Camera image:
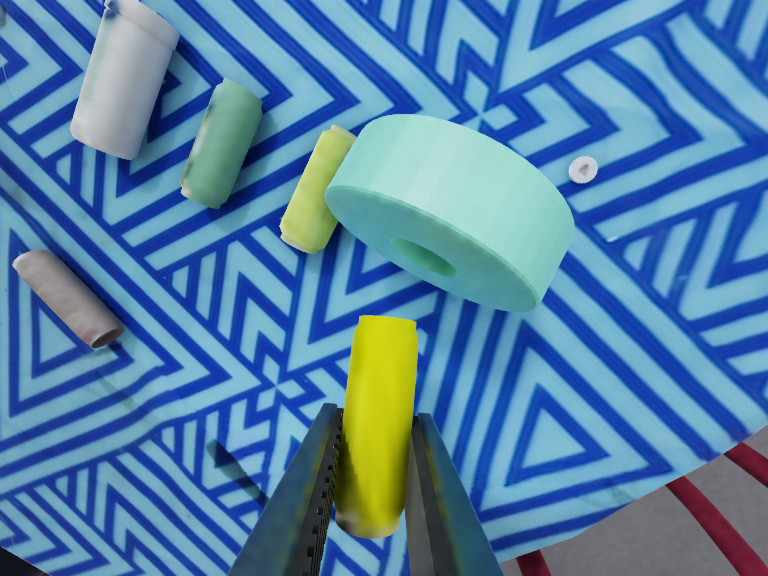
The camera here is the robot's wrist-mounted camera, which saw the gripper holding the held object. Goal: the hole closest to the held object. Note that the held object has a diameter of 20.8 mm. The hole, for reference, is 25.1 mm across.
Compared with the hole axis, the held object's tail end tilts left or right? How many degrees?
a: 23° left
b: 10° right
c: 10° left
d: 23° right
d
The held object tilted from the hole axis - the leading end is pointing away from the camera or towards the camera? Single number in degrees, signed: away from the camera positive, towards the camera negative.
5
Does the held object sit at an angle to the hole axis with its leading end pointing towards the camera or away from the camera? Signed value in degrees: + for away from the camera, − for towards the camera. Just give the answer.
5
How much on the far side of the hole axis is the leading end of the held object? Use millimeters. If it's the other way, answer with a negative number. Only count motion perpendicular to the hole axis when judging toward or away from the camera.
-2
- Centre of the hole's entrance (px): [423, 258]
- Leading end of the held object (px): [387, 319]
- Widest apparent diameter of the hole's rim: 76 px
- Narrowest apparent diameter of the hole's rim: 18 px
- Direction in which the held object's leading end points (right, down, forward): [0.11, -0.98, 0.19]
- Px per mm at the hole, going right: 3.0
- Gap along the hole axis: 23 mm
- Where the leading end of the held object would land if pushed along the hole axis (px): [422, 256]
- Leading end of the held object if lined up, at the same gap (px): [389, 320]
